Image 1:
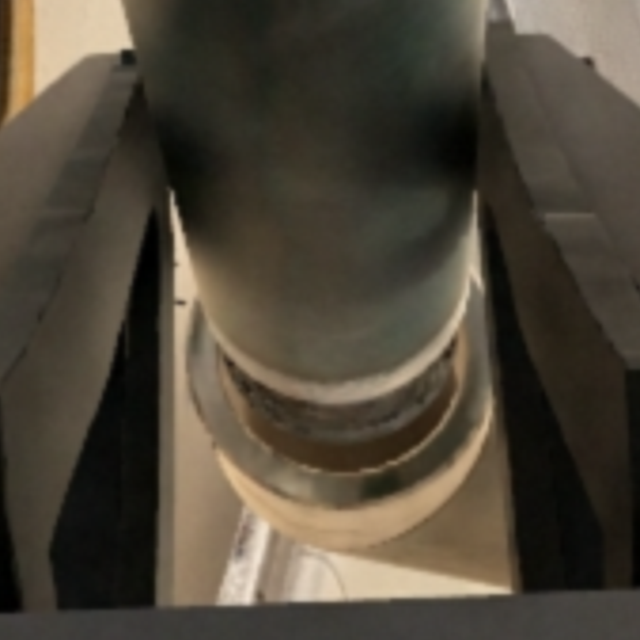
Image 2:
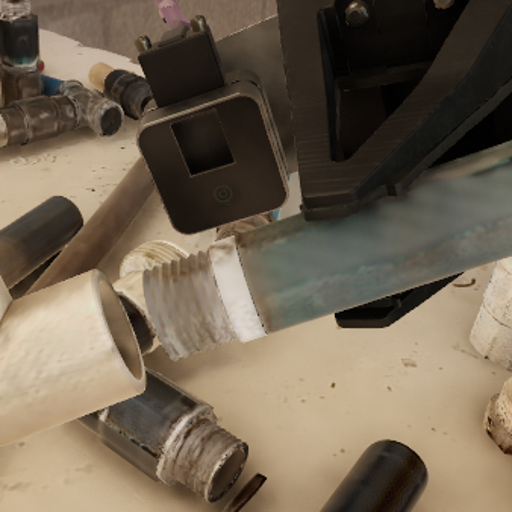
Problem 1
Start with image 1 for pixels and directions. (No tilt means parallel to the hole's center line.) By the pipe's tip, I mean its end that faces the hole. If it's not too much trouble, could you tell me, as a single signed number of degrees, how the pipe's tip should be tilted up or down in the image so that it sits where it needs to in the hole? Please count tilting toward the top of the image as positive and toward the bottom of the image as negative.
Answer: +5°
